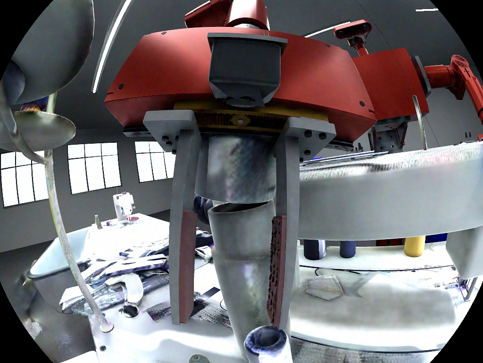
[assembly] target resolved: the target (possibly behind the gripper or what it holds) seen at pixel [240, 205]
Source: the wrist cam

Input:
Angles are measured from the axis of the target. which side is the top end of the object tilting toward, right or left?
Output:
right

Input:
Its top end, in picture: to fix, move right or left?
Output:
left

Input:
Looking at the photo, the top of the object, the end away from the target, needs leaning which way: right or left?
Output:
left

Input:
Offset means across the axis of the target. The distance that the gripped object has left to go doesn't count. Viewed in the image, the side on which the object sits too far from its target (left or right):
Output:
Left

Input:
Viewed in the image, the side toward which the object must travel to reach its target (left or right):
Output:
Right

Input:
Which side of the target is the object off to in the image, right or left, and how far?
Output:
Left, 2.8 mm

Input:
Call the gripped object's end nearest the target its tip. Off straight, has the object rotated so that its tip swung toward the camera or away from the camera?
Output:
Away from the camera

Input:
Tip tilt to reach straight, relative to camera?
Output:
7° toward the camera.

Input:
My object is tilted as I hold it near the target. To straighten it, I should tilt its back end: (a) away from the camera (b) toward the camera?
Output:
a
